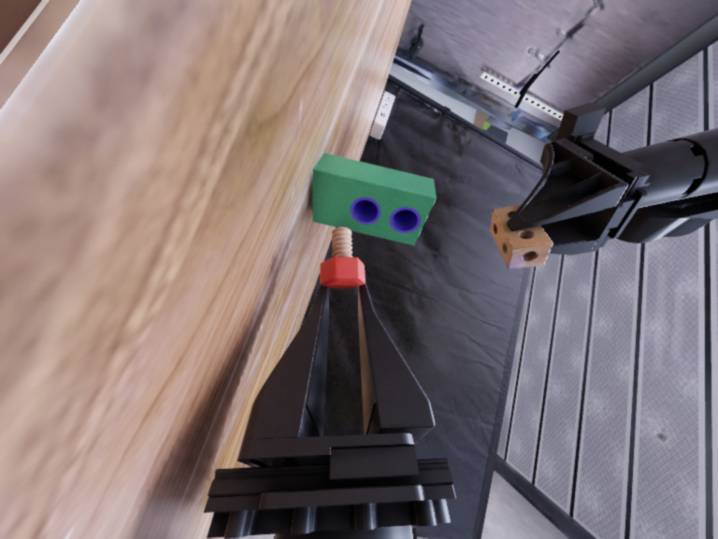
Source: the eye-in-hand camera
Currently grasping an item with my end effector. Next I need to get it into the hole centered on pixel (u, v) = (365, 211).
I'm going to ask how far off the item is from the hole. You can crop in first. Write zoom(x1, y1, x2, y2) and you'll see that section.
zoom(280, 160, 440, 320)
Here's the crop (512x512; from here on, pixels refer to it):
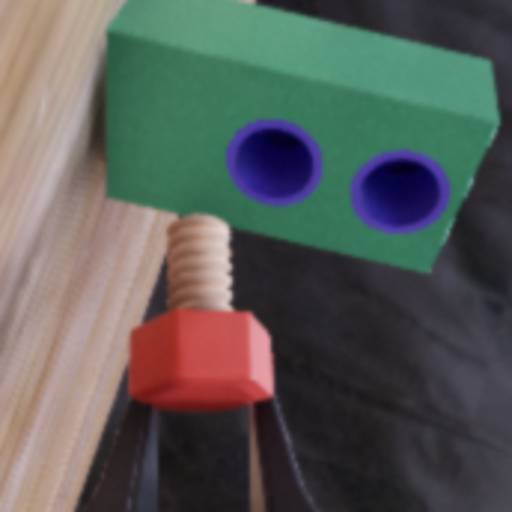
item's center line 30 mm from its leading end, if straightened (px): [158, 337]
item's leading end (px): [198, 226]
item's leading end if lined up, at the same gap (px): [257, 228]

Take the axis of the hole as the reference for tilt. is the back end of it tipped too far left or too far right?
right

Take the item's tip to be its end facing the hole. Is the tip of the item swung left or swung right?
It's swung left.
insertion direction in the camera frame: [0.16, -0.72, 0.67]
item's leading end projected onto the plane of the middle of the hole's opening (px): [220, 164]
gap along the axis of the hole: 22.2 mm

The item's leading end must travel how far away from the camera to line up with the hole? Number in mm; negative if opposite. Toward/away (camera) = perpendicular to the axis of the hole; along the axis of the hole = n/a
-4.1

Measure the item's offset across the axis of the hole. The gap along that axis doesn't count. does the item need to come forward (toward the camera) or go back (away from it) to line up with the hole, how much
forward, 4.1 mm

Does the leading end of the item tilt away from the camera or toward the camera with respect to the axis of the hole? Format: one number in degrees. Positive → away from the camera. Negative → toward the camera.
-22
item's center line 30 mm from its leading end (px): [202, 376]
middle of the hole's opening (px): [274, 164]
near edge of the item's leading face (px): [205, 211]
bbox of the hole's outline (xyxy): [235, 128, 313, 198]
